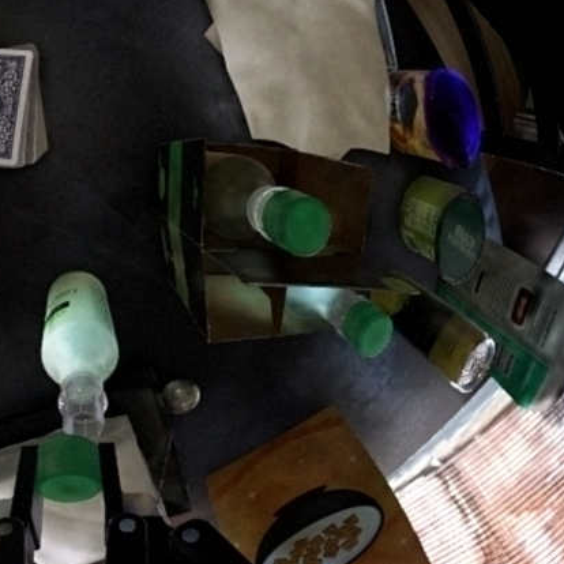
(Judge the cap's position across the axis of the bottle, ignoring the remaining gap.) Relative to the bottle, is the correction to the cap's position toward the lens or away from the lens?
Away from the lens
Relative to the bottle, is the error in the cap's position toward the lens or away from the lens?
Toward the lens
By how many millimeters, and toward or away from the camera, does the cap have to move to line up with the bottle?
13 mm away from the camera.
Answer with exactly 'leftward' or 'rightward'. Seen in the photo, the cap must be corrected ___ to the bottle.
rightward
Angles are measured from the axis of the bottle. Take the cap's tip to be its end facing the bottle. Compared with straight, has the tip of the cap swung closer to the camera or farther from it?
closer
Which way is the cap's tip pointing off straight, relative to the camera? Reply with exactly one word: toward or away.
toward
